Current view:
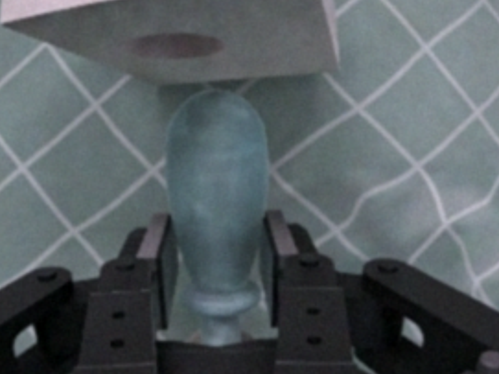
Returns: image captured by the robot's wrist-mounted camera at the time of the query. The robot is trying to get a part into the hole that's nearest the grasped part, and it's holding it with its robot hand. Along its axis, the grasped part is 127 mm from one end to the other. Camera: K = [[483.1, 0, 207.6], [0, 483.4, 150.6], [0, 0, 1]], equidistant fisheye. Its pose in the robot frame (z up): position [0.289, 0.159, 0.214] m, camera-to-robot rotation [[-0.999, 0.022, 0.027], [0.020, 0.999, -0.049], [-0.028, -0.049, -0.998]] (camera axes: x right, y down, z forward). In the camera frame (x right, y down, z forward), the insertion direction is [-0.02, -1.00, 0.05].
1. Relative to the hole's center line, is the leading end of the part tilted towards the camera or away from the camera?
towards
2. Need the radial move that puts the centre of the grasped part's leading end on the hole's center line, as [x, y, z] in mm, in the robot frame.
[12.4, 0.0, -2.1]
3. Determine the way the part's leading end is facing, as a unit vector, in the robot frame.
[0.00, -0.99, 0.11]
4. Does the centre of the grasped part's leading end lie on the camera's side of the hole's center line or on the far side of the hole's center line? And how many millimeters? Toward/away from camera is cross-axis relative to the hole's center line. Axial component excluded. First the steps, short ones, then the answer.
Leading end at (214, 89), hole at (174, 47)
Gap along the axis ≈ 14.3 mm
Pushed straight in, it lands at (213, 44)
Its miss has a component of 2.3 px towards the camera
Scale that way ≈ 0.84 px/mm
Offset = 2.3 / 0.84 = 2.7 mm
=> 2.7 mm to the camera's side
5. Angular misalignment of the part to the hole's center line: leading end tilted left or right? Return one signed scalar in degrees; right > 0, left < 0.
-1
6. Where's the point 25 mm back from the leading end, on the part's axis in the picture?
(217, 170)
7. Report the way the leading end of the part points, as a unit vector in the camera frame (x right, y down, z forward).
[-0.03, -1.00, -0.06]
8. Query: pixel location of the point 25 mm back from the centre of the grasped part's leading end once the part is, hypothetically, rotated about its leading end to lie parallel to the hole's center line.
(216, 171)
